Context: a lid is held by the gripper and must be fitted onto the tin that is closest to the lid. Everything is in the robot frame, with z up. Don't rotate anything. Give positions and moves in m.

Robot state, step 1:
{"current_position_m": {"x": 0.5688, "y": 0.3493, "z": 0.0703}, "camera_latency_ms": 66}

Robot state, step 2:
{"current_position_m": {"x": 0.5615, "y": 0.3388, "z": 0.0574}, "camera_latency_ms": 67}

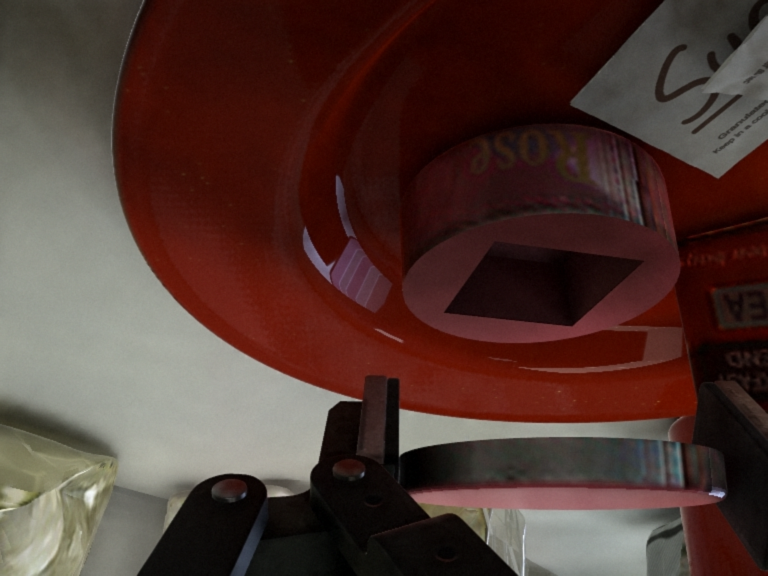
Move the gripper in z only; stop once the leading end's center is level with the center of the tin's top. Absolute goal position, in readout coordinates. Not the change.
{"x": 0.5615, "y": 0.3388, "z": 0.0145}
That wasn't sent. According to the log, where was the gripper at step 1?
{"x": 0.5688, "y": 0.3493, "z": 0.0703}
